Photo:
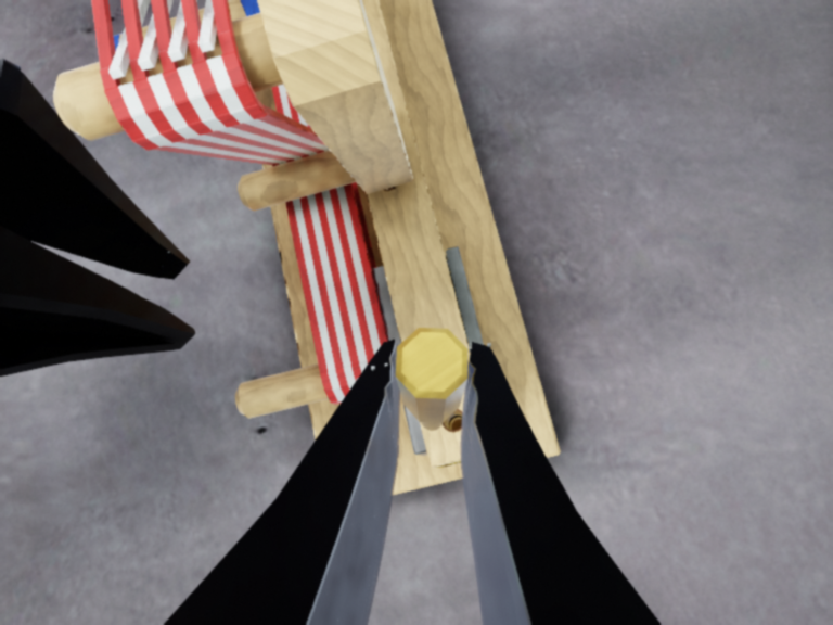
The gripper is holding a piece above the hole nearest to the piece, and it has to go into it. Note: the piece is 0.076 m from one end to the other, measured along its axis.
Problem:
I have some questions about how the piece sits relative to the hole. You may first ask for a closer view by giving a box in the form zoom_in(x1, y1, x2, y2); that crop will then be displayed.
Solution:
zoom_in(390, 370, 500, 480)
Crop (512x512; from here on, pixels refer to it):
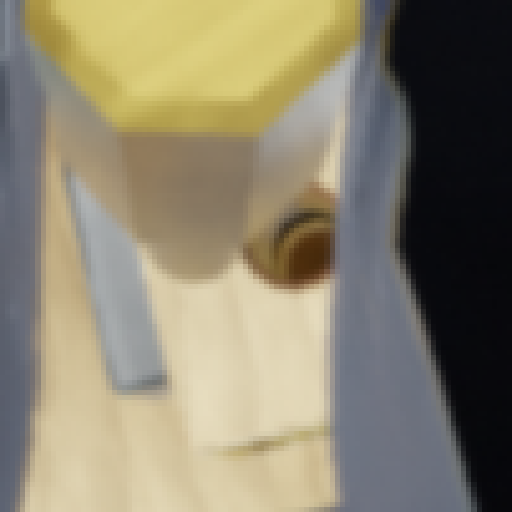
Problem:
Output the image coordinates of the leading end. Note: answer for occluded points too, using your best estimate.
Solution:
[194, 232]
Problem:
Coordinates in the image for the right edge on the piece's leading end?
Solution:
[246, 233]
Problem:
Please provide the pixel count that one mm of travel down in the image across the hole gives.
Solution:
14.5
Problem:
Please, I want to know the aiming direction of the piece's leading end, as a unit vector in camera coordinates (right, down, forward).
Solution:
[0.02, 0.28, 0.96]
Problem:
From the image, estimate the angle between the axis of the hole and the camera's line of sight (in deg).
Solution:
5 deg
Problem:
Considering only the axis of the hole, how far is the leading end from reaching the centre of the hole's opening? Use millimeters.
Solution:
Hard to tell from nearly end-on: probably 22 to 44 mm. A look from the side would settle it.
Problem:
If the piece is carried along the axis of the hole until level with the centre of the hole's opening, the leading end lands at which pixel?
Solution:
[244, 269]
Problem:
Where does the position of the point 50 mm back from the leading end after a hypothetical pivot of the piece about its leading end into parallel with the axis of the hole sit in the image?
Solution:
[84, 151]
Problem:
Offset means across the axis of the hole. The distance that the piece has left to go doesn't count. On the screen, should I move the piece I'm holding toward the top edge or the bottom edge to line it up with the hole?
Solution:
top
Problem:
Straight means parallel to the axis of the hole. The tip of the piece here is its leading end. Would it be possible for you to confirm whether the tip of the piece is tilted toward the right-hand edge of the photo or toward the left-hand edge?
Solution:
It is tilted toward the left-hand edge.
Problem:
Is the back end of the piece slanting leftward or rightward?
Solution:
It slants rightward.
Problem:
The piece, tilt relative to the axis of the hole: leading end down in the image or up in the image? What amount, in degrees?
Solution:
down, 3 deg
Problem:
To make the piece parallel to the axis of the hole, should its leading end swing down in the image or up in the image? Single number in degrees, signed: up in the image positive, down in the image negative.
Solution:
3
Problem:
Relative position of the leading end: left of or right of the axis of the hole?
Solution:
left
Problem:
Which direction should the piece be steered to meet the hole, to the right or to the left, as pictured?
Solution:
It should be steered to the right.
